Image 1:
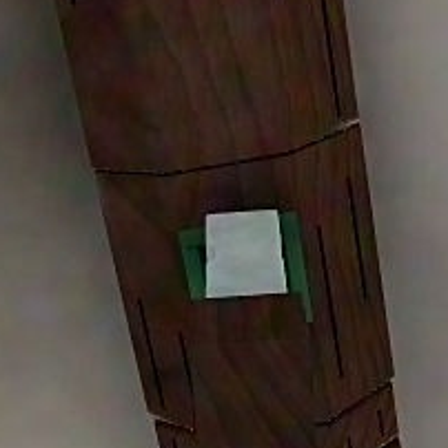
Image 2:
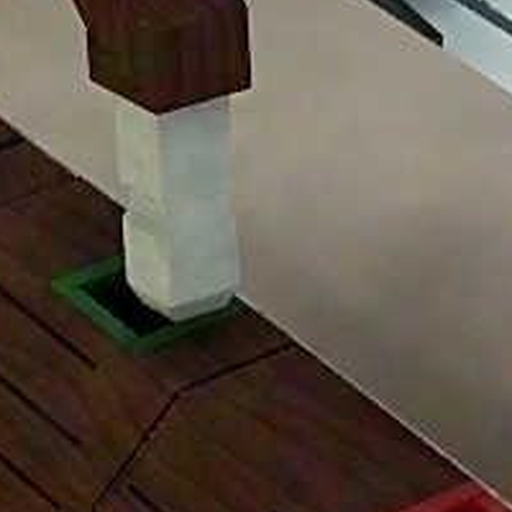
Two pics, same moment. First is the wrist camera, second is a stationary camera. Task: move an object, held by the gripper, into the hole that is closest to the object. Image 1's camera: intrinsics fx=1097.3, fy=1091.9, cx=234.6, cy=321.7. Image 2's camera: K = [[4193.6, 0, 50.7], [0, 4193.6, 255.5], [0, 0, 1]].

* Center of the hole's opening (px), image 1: [246, 277]
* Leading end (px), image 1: [243, 233]
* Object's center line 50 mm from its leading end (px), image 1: [254, 413]
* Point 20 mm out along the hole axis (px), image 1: [249, 315]
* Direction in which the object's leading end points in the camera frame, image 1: [-0.02, -0.55, 0.83]
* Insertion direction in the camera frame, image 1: [-0.02, -0.35, 0.94]
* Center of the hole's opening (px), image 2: [149, 294]
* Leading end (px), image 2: [184, 305]
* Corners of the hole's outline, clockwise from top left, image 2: [81, 287], [158, 256], [217, 302], [140, 334]
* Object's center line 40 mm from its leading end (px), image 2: [167, 44]
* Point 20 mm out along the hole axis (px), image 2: [156, 180]
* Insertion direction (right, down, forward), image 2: [-0.03, 0.82, 0.57]
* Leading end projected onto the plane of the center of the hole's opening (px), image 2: [183, 327]
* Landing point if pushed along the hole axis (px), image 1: [242, 227]
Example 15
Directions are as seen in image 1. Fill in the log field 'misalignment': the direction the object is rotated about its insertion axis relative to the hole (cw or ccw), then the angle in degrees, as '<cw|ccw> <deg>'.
cw 6
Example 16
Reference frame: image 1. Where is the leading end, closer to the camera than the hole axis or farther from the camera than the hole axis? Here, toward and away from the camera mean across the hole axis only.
Closer
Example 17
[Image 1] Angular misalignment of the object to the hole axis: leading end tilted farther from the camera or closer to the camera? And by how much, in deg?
Closer, 13°
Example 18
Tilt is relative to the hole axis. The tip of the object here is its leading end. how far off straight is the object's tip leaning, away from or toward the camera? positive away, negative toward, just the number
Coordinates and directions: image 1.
-13°
